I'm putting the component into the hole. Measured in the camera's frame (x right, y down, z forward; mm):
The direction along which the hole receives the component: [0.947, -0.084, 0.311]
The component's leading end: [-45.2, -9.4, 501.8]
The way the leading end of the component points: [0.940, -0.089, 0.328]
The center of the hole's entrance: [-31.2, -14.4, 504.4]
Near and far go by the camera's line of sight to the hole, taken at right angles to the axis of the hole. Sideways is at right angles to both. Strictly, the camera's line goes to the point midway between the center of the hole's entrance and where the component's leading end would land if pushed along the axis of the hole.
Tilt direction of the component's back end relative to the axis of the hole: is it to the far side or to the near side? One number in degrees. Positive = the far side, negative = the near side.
-1

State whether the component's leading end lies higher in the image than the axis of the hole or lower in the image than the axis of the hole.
lower

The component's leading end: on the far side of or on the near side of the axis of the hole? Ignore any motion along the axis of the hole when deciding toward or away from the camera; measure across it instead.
far side
